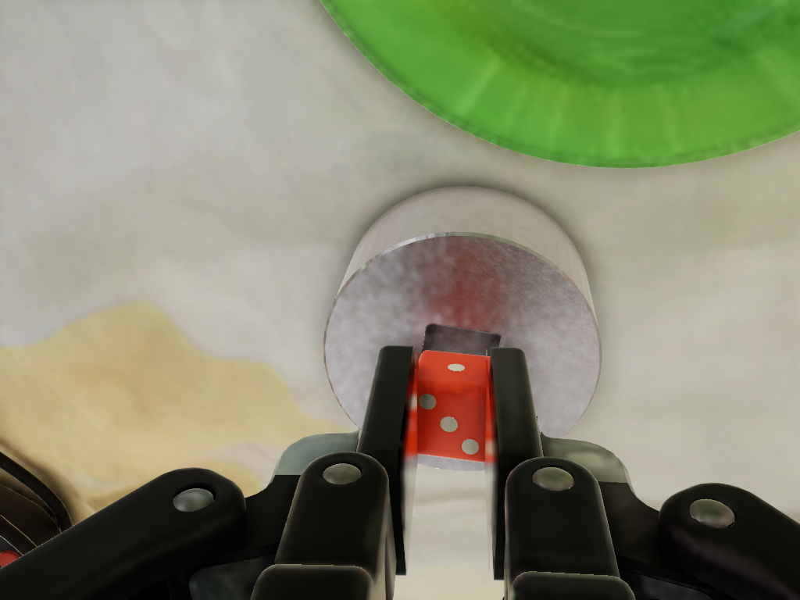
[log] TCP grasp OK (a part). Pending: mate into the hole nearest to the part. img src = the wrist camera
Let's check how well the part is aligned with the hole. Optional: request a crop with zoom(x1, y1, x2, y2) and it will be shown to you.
zoom(370, 280, 550, 460)
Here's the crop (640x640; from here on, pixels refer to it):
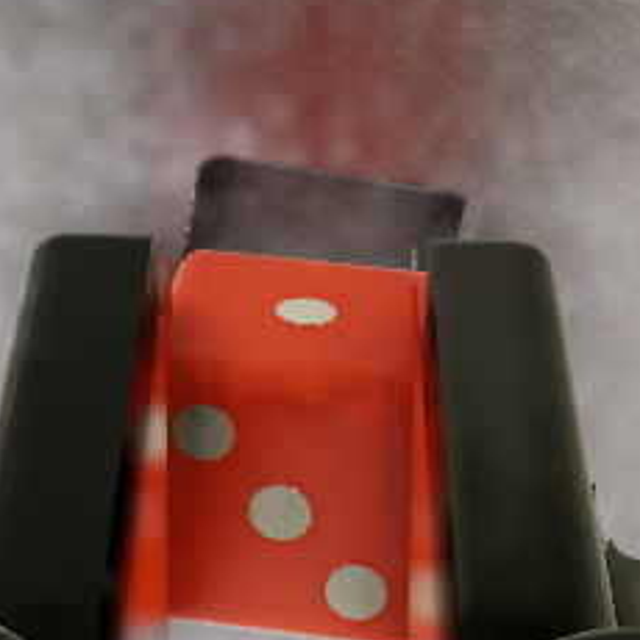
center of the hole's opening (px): [318, 293]
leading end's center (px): [315, 378]
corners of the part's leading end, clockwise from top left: [184, 239], [463, 267], [444, 515], [175, 484]
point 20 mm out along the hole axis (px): [300, 491]
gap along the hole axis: 9 mm
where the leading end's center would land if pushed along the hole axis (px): [323, 295]
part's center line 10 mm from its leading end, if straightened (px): [306, 482]
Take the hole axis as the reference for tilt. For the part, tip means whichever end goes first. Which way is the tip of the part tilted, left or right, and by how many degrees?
Right, 4 degrees
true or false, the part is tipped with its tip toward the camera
false
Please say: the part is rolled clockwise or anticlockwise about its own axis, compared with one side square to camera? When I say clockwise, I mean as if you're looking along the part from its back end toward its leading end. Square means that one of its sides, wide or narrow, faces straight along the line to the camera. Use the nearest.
anticlockwise
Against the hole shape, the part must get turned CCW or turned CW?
CW
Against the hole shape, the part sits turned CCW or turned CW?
CCW
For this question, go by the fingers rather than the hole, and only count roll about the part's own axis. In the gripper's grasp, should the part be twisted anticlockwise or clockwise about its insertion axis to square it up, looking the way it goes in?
Anticlockwise
